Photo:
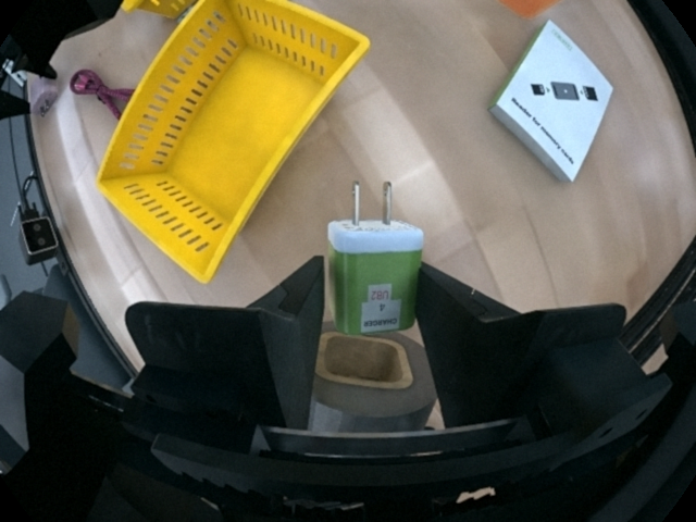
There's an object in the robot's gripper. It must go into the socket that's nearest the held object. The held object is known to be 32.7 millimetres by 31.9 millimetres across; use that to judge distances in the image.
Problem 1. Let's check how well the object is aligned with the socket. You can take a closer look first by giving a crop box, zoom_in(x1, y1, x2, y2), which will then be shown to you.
zoom_in(270, 140, 580, 450)
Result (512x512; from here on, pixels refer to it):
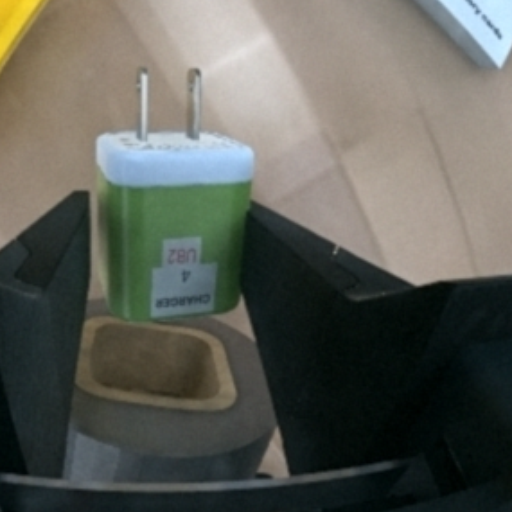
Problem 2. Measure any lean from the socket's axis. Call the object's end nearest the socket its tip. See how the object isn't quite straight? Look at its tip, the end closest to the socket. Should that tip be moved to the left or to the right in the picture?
Left
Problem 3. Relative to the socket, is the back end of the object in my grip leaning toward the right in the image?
No
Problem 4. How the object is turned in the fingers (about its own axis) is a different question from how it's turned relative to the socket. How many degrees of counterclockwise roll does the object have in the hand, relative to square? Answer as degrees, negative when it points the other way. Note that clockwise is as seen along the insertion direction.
11.8
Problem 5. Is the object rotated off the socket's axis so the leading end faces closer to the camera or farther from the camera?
farther
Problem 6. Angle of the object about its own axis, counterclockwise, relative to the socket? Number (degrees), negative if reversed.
12.8
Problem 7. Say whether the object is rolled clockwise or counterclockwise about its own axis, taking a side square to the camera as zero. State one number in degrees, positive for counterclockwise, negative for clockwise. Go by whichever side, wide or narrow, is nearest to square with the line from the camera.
15.8
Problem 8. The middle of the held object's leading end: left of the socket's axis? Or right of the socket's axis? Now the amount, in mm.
1 mm left
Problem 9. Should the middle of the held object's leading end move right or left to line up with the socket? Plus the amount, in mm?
1 mm right
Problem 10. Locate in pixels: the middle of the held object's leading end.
(166, 292)
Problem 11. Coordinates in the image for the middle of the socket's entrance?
(154, 358)
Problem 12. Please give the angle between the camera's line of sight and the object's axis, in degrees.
62.3
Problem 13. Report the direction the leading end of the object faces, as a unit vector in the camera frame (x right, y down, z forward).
[0.00, 0.96, 0.28]
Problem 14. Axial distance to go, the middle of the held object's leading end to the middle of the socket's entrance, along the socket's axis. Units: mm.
21 mm
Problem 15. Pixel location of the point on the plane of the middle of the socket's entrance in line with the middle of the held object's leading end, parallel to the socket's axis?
(151, 358)
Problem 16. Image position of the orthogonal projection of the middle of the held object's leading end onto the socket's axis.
(168, 292)
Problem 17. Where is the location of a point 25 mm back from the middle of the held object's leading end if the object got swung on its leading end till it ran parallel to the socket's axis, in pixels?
(185, 199)
